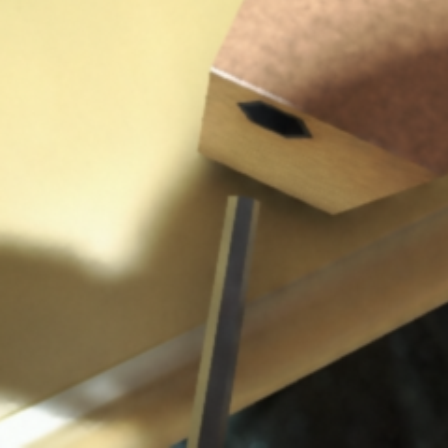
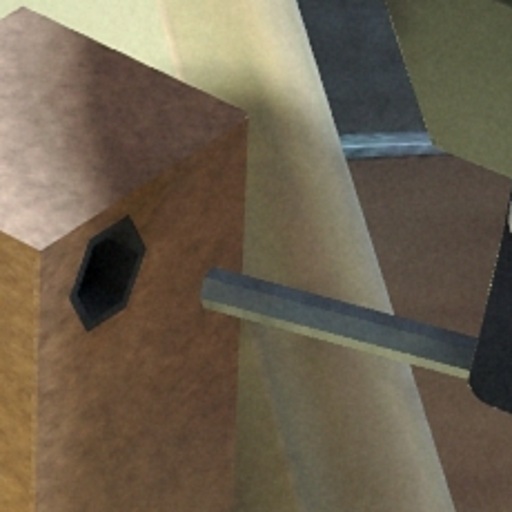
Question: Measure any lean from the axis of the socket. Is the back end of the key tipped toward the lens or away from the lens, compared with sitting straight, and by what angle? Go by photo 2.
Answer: Away from the lens, 10°
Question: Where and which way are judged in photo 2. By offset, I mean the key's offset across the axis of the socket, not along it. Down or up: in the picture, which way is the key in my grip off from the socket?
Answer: up
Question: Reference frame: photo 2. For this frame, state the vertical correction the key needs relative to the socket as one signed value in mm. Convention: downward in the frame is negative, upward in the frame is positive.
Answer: -3.4 mm
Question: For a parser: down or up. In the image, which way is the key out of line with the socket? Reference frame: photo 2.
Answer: up
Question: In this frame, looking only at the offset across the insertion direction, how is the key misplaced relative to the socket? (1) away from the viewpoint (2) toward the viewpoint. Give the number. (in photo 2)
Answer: 2
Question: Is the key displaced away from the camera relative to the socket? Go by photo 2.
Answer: No
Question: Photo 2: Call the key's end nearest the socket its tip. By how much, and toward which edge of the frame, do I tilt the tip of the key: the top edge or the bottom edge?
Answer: 10° toward the top edge
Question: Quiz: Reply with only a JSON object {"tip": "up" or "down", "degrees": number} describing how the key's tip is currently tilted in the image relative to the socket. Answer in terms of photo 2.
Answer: {"tip": "down", "degrees": 10}
